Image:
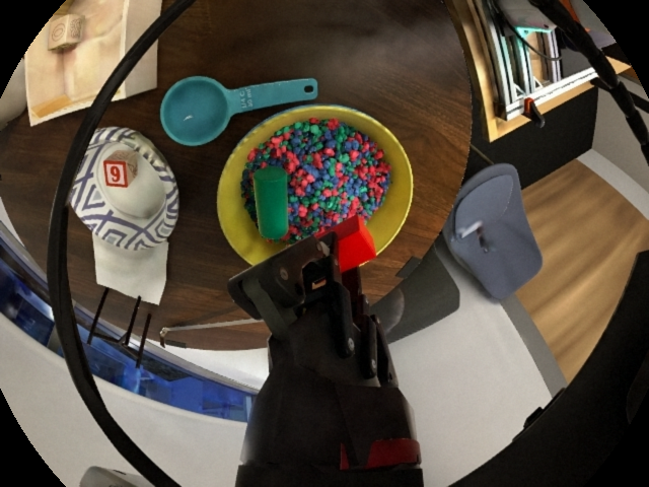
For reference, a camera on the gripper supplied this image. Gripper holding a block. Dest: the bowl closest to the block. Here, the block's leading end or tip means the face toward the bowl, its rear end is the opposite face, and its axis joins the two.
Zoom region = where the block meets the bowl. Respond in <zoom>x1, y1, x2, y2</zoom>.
<zoom>160, 60, 470, 370</zoom>
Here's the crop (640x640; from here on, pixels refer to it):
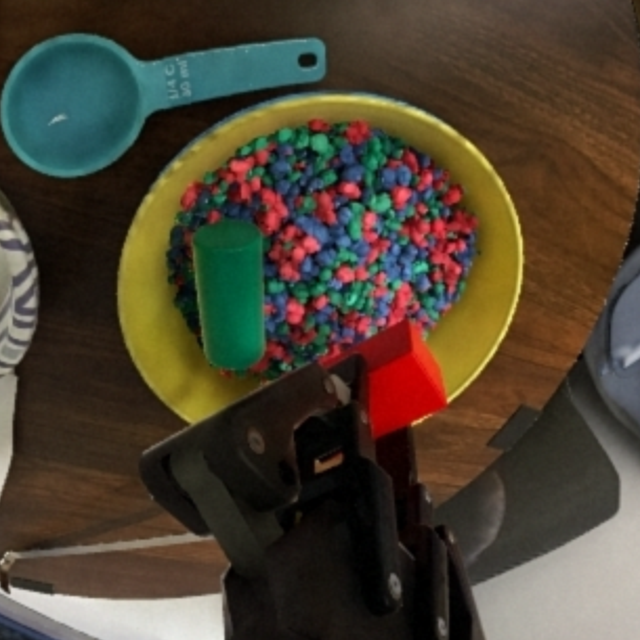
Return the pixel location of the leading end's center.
[364, 373]
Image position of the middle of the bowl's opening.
[332, 307]
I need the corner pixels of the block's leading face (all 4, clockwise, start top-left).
[289, 379], [407, 315], [441, 367], [326, 424]
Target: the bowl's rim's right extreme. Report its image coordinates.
[518, 249]
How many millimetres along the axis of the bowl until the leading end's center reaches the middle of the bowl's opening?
14 mm
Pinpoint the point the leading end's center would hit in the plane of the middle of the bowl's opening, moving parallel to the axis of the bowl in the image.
[357, 354]
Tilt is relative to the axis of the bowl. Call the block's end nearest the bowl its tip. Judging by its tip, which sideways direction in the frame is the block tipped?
Right
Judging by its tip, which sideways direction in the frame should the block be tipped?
Left
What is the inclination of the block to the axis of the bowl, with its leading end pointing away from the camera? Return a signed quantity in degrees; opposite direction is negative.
11
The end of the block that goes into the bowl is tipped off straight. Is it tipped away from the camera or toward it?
away
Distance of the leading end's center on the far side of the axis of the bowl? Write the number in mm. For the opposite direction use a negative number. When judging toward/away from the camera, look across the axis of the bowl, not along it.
29
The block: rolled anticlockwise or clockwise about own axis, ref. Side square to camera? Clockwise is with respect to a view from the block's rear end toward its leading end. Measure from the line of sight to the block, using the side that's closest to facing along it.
anticlockwise
